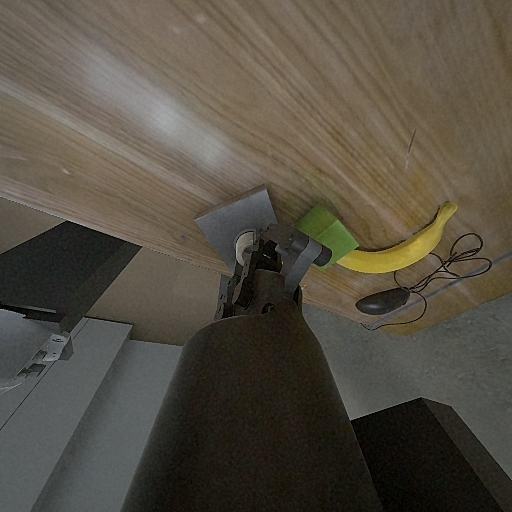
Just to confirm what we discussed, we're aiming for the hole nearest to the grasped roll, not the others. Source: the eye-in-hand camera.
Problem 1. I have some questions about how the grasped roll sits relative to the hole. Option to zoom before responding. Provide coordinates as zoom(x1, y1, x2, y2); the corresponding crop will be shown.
zoom(190, 190, 290, 290)
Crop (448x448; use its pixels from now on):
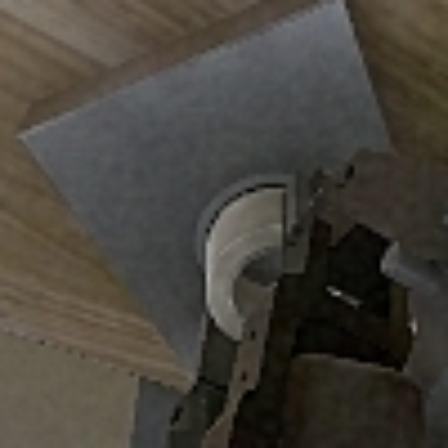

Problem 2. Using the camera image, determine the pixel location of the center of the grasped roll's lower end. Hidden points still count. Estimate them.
(276, 249)

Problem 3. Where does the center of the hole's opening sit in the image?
(275, 243)

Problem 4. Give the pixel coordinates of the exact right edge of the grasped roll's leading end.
(343, 241)

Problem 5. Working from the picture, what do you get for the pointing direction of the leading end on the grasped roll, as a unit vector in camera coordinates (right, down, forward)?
[-0.09, -0.56, 0.82]

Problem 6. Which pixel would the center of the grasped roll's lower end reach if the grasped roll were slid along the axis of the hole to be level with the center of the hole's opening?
(274, 238)
